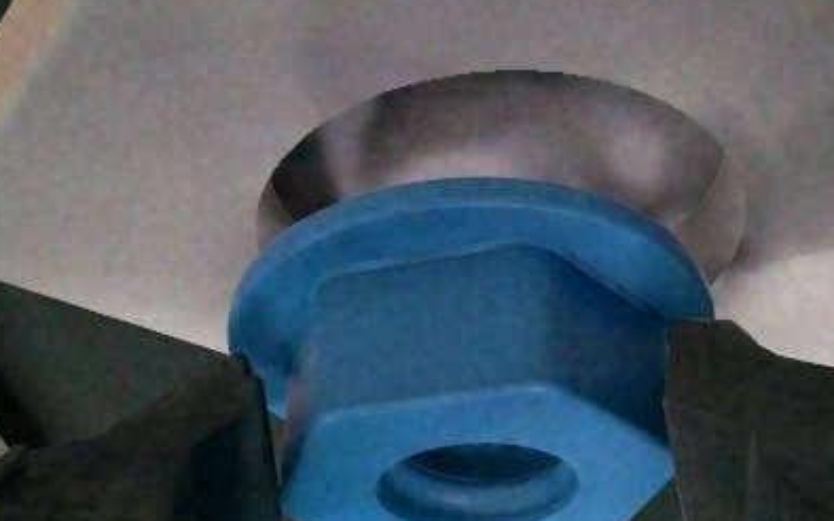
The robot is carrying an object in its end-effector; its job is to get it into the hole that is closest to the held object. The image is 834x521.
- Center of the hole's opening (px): [501, 243]
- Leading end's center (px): [471, 327]
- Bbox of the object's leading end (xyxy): [230, 171, 709, 438]
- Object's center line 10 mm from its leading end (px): [476, 454]
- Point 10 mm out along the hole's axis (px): [508, 362]
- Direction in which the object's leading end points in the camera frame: [-0.03, -0.77, 0.64]
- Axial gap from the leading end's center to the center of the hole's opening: 0.005 m
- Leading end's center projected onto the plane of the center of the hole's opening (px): [469, 267]
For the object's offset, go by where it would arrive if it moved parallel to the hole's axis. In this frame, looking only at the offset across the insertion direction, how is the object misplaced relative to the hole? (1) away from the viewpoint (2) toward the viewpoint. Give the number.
1
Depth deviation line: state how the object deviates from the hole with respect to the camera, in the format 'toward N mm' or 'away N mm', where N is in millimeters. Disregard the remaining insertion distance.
away 3 mm
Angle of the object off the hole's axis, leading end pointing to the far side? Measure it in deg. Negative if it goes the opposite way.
1
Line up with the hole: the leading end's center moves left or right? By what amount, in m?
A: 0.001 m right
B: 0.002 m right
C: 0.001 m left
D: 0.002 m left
B
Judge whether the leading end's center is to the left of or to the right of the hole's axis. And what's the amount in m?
0.002 m left
